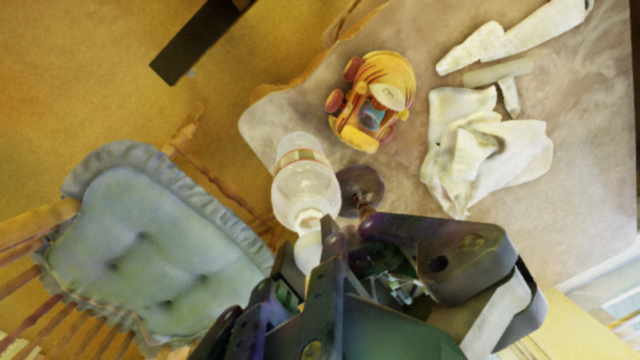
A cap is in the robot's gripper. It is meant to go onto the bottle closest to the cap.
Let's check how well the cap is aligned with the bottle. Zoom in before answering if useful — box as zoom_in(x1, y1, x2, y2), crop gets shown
zoom_in(260, 180, 380, 300)
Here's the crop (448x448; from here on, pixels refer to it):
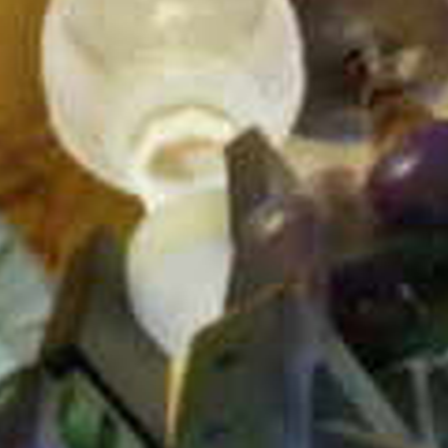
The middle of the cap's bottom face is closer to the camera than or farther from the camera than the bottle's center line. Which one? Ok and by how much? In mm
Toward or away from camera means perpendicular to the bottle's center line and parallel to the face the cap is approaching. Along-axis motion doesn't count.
closer, 3.6 mm
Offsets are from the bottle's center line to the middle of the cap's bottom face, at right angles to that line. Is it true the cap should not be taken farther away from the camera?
No
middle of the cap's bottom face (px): (210, 257)
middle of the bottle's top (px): (191, 176)
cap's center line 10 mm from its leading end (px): (217, 297)
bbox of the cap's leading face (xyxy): [126, 187, 292, 323]
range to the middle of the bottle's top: 19.1 cm
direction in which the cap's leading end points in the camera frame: [-0.13, -0.39, 0.91]
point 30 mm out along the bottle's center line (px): (206, 277)
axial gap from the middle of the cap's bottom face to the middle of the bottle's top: 29.6 mm
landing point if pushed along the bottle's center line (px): (194, 160)
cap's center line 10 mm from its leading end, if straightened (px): (217, 298)
